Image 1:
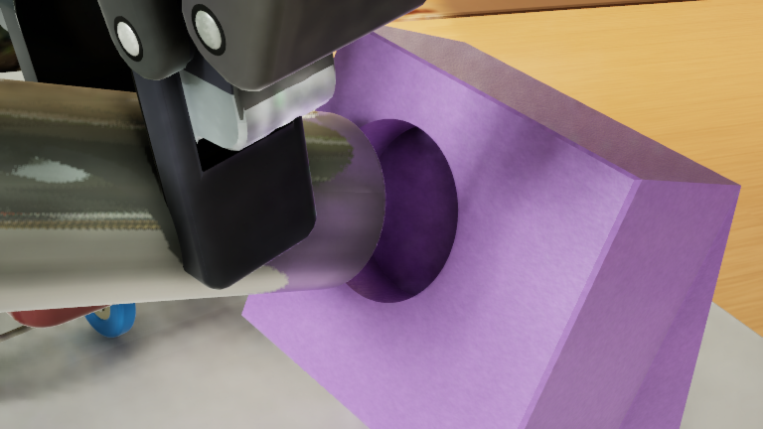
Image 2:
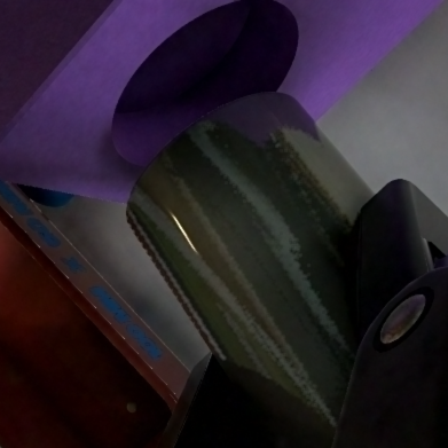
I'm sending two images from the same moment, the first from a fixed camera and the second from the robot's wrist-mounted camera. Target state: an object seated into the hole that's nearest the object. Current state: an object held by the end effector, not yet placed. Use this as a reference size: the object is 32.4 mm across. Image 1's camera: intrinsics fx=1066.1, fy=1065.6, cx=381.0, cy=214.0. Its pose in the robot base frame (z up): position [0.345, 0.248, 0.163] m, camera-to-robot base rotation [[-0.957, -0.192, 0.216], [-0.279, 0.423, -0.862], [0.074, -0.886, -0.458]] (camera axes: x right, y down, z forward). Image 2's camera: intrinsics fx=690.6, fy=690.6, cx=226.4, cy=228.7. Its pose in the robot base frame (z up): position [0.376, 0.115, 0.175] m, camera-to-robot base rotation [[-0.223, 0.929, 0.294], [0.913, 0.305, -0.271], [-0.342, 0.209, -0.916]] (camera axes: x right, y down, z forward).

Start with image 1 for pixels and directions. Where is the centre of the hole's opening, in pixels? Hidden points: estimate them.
(384, 210)
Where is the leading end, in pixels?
(322, 200)
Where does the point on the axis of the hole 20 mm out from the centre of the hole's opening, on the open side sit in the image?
(307, 210)
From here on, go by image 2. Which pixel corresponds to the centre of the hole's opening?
(208, 90)
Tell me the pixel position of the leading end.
(215, 167)
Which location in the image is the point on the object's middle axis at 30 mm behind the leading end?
(330, 322)
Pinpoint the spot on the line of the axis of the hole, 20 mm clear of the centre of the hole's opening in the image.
(283, 184)
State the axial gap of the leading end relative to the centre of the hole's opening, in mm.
9.4 mm
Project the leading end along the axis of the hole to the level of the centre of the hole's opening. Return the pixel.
(183, 124)
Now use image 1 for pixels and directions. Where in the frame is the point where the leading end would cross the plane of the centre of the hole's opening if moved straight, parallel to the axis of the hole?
(356, 201)
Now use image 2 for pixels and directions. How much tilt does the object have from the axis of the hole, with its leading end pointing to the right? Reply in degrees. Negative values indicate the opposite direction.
0
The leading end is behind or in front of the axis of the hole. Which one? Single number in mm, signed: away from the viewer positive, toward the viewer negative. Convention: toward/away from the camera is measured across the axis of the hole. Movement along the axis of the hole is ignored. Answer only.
3.5
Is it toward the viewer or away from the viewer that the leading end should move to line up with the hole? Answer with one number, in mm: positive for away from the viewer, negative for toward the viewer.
-3.5
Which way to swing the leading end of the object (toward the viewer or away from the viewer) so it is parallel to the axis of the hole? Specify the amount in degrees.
0 deg
